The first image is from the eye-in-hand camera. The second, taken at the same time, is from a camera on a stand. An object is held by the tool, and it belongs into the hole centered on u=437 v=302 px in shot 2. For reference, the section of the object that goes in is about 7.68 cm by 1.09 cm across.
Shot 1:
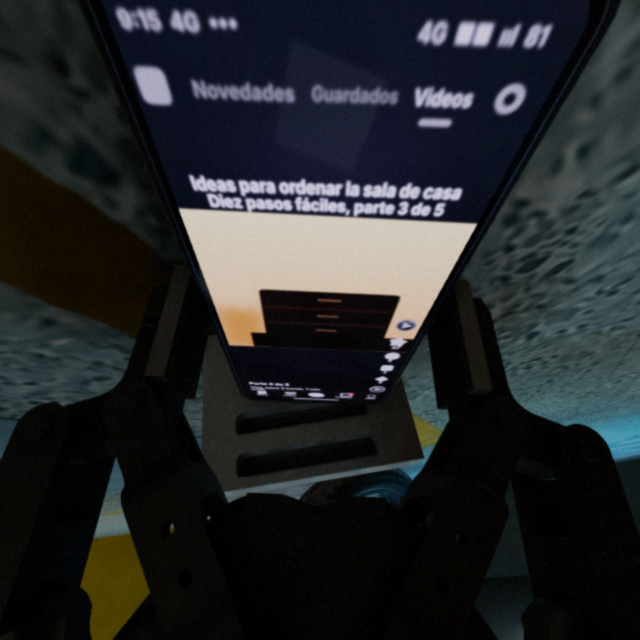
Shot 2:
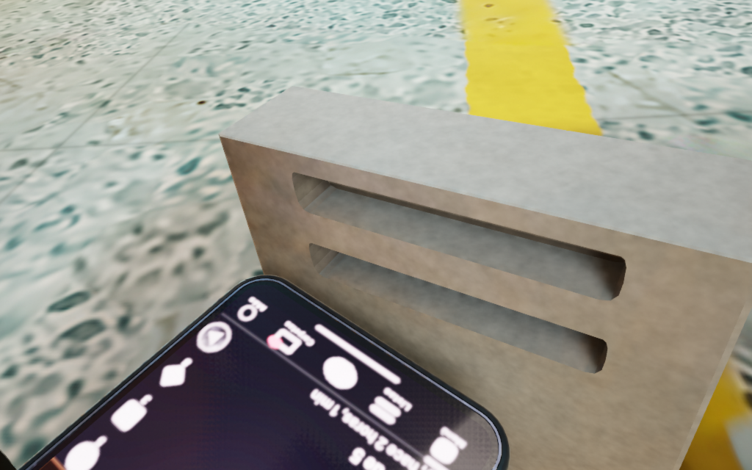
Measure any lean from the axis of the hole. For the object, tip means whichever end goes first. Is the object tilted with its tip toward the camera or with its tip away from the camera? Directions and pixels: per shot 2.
It's tilted 5.5° with its tip toward the camera.
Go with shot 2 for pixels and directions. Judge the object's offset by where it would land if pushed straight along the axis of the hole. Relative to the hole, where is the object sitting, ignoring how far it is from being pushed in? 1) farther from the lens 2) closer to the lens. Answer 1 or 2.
1
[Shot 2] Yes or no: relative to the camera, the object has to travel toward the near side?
Yes
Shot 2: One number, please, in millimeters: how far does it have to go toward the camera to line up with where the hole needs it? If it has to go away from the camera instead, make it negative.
+9 mm
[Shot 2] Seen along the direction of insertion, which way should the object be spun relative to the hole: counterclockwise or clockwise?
It should be spun counterclockwise.
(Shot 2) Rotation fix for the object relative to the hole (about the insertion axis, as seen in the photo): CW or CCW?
CCW
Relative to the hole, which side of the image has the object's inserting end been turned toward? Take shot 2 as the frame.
Right
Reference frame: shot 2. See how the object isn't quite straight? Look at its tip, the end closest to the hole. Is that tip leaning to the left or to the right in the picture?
Right
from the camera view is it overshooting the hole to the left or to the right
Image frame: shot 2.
to the left
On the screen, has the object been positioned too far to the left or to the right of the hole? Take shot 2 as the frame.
It has been positioned too far to the left.
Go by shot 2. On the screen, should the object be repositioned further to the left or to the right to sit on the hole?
It should be repositioned further to the right.
